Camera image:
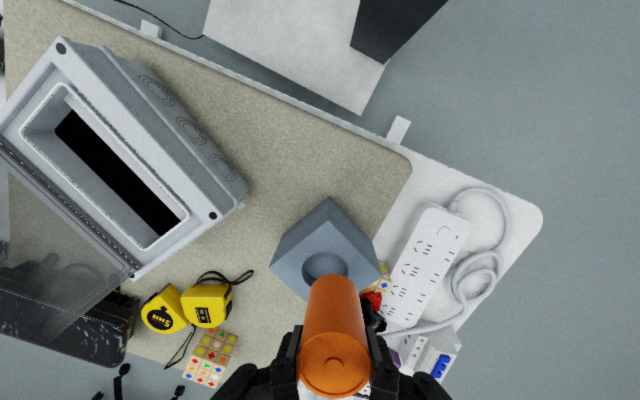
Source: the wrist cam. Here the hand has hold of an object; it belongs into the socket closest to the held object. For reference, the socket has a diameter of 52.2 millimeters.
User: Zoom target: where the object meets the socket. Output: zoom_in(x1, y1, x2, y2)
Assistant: zoom_in(210, 180, 430, 400)
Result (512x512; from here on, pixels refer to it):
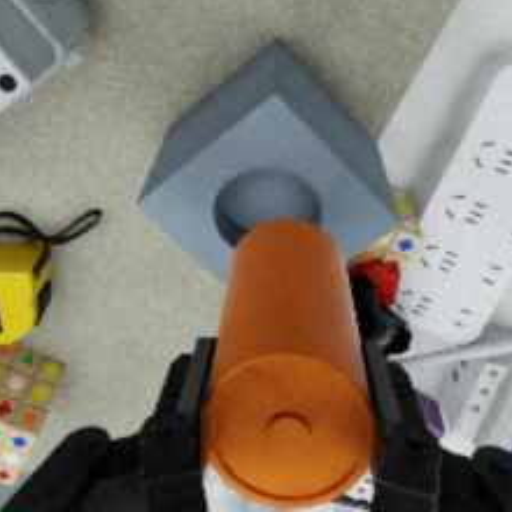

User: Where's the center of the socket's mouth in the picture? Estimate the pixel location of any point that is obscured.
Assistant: (267, 215)

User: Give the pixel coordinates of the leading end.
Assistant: (288, 271)

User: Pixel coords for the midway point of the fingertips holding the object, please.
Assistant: (287, 376)

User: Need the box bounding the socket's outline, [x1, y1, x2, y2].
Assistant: [213, 168, 321, 259]

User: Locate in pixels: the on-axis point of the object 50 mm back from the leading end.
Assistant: (288, 356)

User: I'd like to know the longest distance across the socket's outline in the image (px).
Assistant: 109 px

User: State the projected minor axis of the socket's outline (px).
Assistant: 91 px

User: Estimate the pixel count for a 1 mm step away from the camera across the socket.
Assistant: 1.7

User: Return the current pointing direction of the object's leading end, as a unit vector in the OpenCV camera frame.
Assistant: [0.06, -0.16, 0.99]

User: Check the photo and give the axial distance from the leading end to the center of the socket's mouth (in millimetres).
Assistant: 37.9 mm

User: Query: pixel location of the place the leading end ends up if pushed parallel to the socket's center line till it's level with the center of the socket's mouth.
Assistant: (287, 215)

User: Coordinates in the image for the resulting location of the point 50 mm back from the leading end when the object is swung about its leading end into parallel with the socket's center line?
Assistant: (288, 379)

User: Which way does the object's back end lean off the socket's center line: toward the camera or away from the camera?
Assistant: toward

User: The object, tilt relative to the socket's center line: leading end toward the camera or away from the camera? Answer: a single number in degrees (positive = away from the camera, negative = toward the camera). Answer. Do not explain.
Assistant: 10

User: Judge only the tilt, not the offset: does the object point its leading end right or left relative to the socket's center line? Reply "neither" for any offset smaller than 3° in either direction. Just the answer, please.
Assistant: neither
